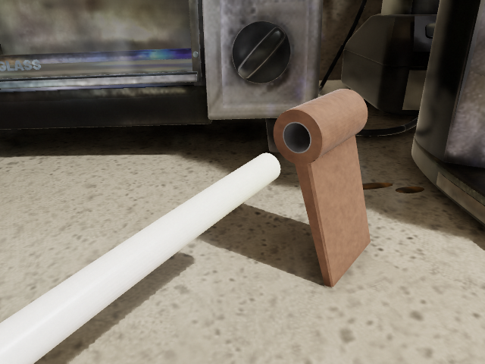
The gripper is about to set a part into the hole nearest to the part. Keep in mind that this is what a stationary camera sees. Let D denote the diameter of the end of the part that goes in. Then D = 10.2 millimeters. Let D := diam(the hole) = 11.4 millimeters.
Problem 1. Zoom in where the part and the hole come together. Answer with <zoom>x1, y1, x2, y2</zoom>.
<zoom>210, 100, 330, 220</zoom>
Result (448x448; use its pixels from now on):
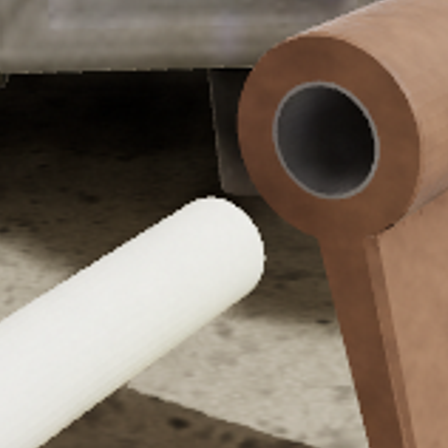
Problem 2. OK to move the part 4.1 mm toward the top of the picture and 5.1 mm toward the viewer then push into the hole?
Not yet. Tilt the part's tail end 2.9 degrees toward the top of the picture and 2.8 degrees toward the viewer, pivoting on its leading end. Then make that move, and guide it straight in.
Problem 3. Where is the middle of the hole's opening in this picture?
(324, 141)
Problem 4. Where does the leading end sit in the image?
(230, 240)
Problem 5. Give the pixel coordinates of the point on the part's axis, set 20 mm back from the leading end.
(95, 329)
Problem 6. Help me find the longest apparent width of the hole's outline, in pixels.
114
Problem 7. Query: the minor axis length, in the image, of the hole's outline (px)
93
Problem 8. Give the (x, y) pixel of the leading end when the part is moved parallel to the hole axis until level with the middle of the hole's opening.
(308, 196)
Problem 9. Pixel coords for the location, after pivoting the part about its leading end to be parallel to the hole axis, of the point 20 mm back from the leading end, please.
(96, 316)
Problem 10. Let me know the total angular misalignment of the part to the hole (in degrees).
4.0
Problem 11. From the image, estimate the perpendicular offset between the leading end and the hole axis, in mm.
6.6
